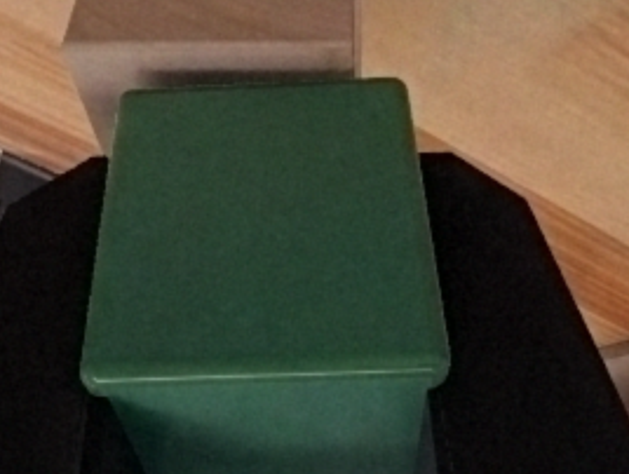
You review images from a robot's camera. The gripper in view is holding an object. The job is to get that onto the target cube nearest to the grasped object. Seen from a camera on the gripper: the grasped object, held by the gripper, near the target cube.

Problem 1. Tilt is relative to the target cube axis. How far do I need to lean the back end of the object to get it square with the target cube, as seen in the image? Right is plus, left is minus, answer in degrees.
-5°

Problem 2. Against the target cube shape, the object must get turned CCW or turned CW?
CCW

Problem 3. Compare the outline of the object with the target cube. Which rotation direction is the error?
Clockwise

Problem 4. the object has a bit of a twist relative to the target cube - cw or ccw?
cw

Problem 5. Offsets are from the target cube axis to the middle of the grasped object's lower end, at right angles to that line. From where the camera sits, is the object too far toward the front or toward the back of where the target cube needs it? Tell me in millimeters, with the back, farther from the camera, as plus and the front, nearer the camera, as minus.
+2 mm

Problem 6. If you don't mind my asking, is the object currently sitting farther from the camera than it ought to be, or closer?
farther

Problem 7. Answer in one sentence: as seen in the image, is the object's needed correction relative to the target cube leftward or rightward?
Its needed correction is leftward.

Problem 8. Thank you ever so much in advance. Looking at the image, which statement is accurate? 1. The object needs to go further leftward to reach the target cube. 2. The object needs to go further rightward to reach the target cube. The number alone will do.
1

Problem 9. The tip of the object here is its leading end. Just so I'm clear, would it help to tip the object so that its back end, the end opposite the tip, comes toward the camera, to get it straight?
No
